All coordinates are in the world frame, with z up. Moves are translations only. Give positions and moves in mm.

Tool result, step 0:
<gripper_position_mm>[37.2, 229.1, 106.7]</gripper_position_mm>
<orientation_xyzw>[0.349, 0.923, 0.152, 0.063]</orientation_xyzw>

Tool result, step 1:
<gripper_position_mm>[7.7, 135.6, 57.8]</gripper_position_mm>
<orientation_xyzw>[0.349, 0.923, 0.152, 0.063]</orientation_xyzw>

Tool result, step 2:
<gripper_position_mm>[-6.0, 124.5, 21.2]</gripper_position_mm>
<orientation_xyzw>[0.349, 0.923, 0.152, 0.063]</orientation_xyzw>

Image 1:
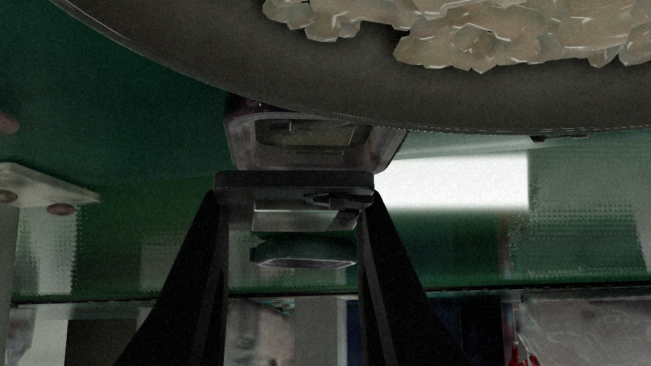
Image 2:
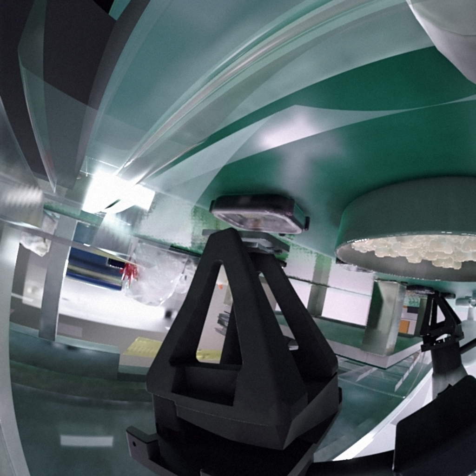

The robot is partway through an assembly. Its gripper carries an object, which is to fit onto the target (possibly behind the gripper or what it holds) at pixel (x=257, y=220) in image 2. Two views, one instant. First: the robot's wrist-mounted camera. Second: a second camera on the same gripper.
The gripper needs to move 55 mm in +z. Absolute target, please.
[-6.0, 124.5, 76.2]
